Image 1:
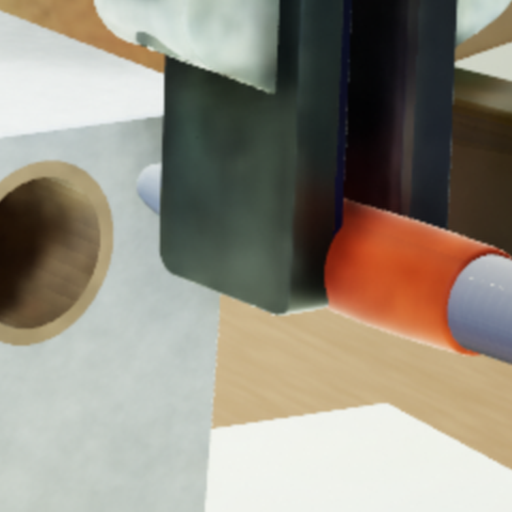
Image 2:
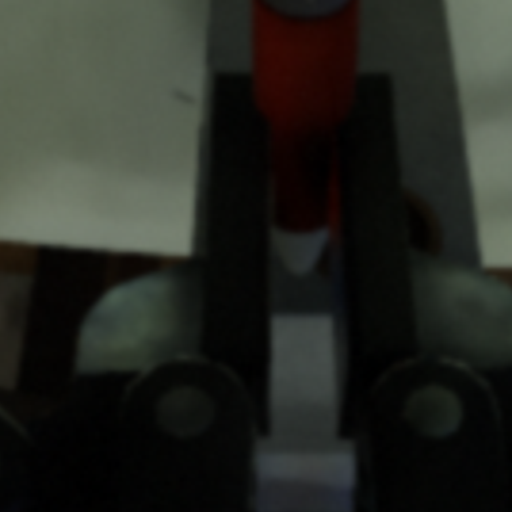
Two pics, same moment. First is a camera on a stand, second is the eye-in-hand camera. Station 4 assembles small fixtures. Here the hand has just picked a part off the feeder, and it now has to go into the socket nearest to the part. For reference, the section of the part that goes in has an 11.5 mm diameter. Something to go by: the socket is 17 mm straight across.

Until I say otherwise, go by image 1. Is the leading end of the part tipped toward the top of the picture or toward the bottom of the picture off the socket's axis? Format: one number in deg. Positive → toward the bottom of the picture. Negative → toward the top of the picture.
+2
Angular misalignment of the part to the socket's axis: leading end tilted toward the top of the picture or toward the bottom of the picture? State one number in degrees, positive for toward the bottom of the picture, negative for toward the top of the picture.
+2
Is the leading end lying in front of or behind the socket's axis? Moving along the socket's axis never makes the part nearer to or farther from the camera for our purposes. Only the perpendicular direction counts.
behind
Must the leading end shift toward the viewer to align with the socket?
yes
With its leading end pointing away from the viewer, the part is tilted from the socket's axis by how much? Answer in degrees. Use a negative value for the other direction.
+1
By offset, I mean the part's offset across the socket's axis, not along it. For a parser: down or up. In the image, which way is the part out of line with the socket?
up
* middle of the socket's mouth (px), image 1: (37, 253)
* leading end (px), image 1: (149, 183)
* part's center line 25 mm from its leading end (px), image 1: (296, 234)
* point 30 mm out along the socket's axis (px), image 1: (208, 330)
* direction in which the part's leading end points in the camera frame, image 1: [-0.58, -0.20, 0.79]
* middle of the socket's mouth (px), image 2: (372, 235)
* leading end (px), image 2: (299, 262)
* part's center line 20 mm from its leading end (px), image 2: (300, 180)
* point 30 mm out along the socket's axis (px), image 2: (386, 101)
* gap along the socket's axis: 5.0 mm
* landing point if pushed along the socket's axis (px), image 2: (298, 281)
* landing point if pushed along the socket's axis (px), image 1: (121, 171)
